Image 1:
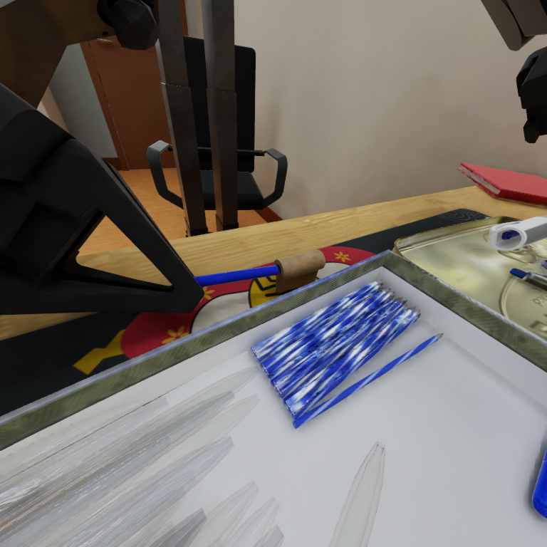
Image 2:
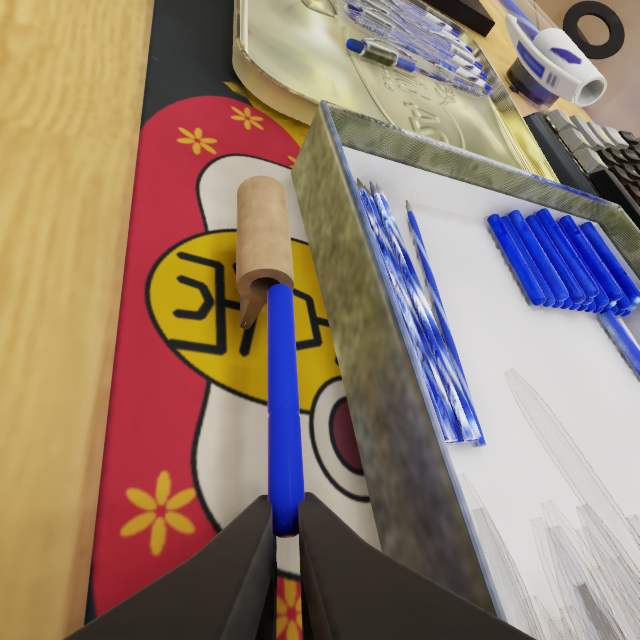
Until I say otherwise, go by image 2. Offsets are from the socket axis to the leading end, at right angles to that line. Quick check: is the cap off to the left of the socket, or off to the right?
It's off to the right.
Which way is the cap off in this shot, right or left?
It's off to the right.
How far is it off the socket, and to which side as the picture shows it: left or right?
4 mm to the right
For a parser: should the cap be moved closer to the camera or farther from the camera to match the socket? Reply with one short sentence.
It should be moved farther from the camera.
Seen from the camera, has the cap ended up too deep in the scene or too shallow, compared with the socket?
Too shallow
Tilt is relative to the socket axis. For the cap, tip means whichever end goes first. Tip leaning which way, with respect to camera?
Away from the camera.
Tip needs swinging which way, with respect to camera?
Toward the camera.
